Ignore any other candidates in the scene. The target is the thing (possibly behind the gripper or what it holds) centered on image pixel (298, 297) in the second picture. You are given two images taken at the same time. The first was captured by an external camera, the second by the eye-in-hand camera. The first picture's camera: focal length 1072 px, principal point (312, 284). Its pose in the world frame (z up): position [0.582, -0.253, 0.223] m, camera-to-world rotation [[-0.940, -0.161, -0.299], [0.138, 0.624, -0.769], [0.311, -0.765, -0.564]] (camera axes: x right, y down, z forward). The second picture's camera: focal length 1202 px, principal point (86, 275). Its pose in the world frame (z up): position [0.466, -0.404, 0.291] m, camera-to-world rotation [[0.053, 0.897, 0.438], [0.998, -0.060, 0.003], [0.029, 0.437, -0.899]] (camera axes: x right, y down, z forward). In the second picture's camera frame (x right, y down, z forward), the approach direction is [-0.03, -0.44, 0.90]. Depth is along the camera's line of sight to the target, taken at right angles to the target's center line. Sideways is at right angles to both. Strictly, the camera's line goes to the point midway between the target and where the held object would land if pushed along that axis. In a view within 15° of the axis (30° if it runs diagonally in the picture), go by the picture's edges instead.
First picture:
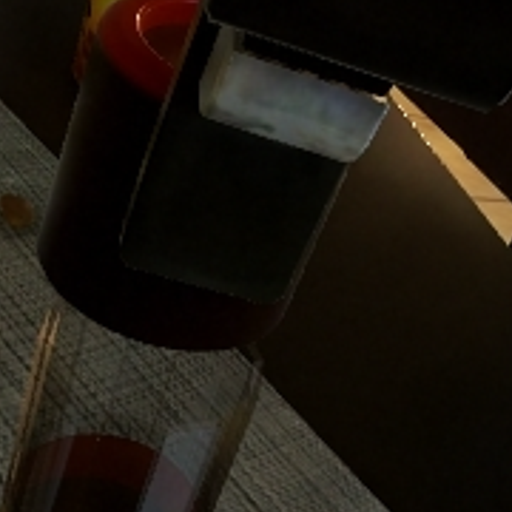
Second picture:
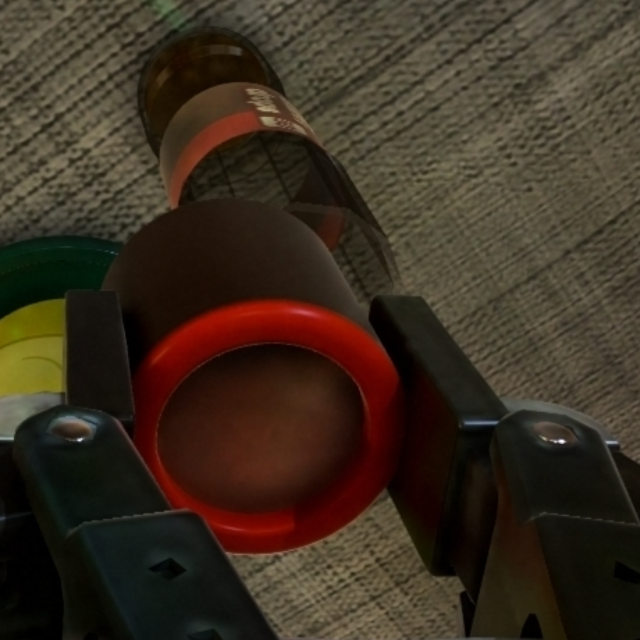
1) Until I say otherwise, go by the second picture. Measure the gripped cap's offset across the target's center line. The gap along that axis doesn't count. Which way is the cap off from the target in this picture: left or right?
left
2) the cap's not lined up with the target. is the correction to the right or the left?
to the right
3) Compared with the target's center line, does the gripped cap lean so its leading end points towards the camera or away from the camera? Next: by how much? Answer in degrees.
away, 1 degree
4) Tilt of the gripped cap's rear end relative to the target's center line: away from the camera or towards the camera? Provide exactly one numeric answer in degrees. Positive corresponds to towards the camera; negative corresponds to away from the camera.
1
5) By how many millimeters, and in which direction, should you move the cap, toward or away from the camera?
4.7 mm away from the camera
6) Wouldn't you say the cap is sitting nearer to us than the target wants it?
Yes
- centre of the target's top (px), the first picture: (154, 349)
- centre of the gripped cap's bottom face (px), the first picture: (165, 266)
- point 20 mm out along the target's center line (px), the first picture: (188, 240)
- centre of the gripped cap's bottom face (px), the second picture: (220, 313)
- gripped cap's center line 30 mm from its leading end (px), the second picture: (248, 414)
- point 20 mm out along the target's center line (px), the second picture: (323, 360)
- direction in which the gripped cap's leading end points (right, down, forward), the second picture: [-0.02, -0.42, 0.91]
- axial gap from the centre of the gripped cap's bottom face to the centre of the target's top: 5.2 mm
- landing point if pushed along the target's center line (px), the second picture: (216, 298)
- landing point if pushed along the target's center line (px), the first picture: (158, 293)
